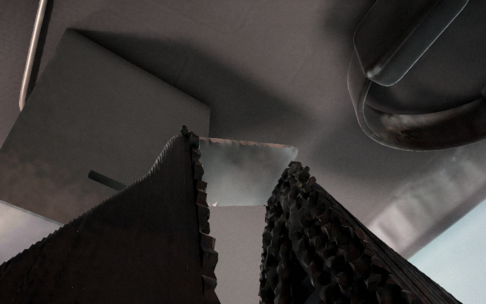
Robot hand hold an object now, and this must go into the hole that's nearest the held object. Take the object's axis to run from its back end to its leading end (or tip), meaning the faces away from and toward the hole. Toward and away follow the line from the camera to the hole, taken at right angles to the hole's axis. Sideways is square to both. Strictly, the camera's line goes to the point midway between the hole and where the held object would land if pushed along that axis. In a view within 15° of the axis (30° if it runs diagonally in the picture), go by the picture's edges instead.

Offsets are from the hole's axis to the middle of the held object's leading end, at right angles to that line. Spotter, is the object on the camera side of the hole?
Yes

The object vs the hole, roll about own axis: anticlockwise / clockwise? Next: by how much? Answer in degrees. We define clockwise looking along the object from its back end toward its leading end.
22 deg anticlockwise

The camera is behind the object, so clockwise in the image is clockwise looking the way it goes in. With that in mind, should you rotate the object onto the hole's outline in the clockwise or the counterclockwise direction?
Rotate it in the clockwise direction.

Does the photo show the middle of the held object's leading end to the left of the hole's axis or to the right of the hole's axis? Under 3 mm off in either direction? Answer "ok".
Right

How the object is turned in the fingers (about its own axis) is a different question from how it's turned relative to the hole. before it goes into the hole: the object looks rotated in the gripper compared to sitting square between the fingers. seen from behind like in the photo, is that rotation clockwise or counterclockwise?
counterclockwise

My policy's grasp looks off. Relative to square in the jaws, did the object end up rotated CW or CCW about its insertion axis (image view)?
CCW

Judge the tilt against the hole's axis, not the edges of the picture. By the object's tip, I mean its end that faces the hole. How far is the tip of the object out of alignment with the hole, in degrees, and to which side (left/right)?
15 degrees, right

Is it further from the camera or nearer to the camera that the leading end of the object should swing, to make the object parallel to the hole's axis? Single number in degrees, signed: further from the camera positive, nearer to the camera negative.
3

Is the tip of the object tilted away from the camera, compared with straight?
No
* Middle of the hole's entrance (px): [136, 194]
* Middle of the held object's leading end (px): [218, 205]
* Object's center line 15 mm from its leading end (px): [242, 158]
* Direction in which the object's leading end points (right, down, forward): [-0.39, 0.78, 0.49]
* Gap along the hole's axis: 32 mm
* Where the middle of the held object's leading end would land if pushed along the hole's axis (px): [155, 265]
